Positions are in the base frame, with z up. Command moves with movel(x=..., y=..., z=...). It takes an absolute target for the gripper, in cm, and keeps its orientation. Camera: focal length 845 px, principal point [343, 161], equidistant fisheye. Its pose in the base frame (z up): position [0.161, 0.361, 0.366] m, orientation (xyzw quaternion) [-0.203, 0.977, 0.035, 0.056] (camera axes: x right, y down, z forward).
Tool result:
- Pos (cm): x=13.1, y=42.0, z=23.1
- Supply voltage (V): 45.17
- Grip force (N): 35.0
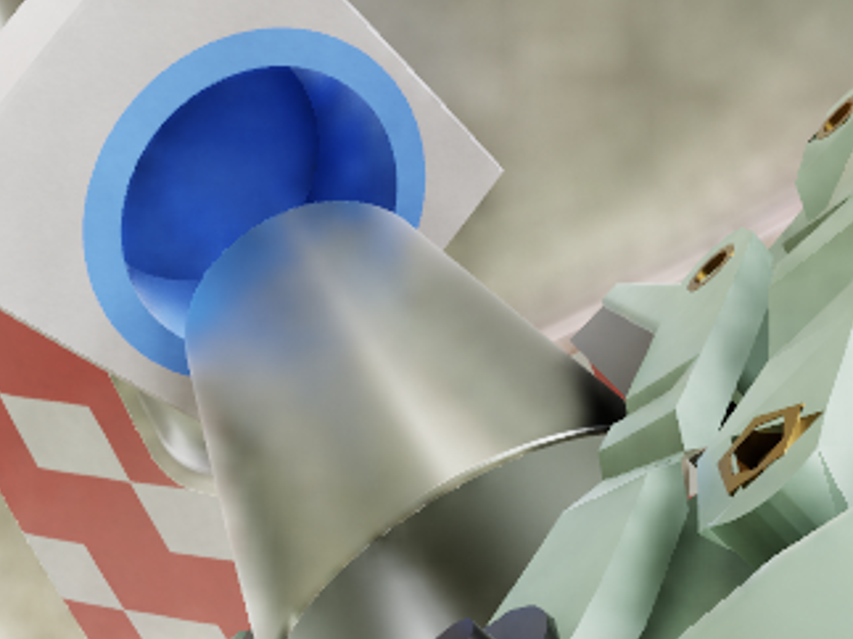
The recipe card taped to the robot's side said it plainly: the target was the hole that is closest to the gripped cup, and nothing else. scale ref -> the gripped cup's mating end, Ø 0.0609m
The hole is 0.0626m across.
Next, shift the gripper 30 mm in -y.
movel(x=13.1, y=39.0, z=23.1)

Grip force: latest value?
35.0 N

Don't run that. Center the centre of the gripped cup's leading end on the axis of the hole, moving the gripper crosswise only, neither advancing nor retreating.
movel(x=13.9, y=40.5, z=23.8)
